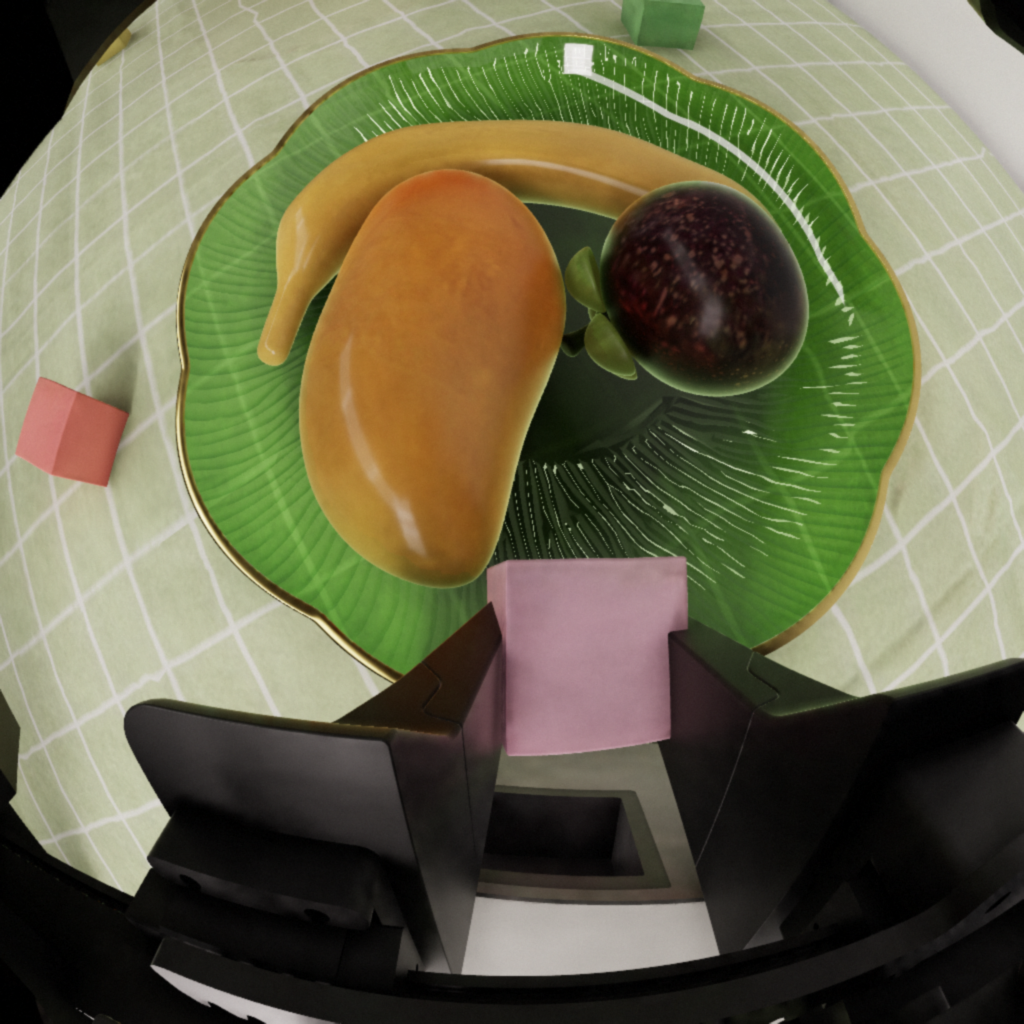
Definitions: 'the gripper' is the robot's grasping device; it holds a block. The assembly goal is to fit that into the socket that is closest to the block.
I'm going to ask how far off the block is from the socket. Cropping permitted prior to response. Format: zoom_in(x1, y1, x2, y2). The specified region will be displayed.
zoom_in(250, 400, 820, 970)
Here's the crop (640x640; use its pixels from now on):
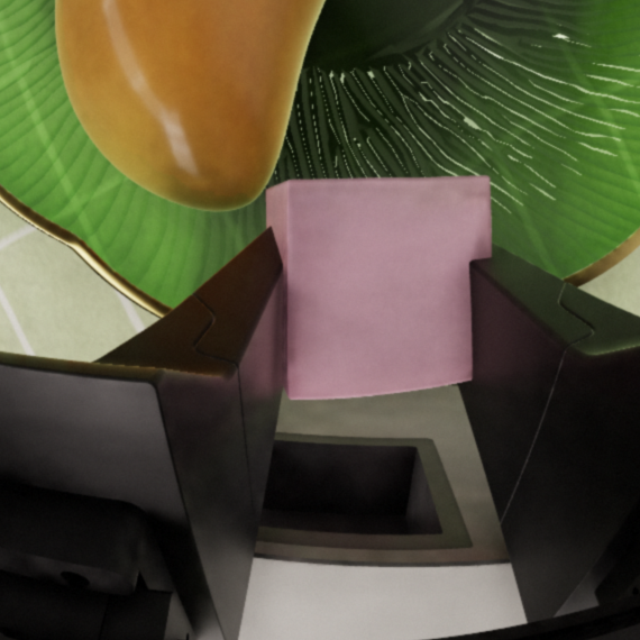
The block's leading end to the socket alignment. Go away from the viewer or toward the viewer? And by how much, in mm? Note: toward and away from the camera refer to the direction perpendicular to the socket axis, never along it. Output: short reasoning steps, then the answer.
Leading end at (367, 366), socket at (338, 481)
Gap along the axis ≈ 23.7 mm
Pushed straight in, it lands at (354, 477)
Its miss has a component of 6.0 px away from the viewer
Scale that way ≈ 2.41 px/mm
Offset = 6.0 / 2.41 = 2.5 mm
Final answer: toward, 2.5 mm
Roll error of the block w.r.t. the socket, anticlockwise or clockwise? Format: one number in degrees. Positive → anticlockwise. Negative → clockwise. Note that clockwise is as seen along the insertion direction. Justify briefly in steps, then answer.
Across its leading end, its midline runs from (276, 372) to (451, 358)
Matched to the socket, that would run from (276, 367) to (455, 362)
So it's rolled about 11° anticlockwise
Final answer: +11
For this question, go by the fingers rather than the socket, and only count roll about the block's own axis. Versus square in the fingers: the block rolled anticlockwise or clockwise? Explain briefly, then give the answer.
Across its leading end, its midline runs from (276, 372) to (451, 358)
Square in the fingers, that would run from (276, 369) to (454, 360)
So it's rolled about 8° anticlockwise
Final answer: anticlockwise
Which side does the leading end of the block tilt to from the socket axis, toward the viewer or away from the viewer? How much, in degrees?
toward, 2°
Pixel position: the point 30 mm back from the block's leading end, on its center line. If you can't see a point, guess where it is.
(365, 205)
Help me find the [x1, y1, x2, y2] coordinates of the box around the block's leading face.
[269, 340, 490, 403]
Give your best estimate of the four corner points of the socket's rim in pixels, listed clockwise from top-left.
(259, 436), (416, 446), (444, 535), (231, 522)
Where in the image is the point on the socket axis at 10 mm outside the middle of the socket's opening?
(344, 437)
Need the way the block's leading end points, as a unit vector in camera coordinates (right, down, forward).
[0.02, 0.99, -0.15]
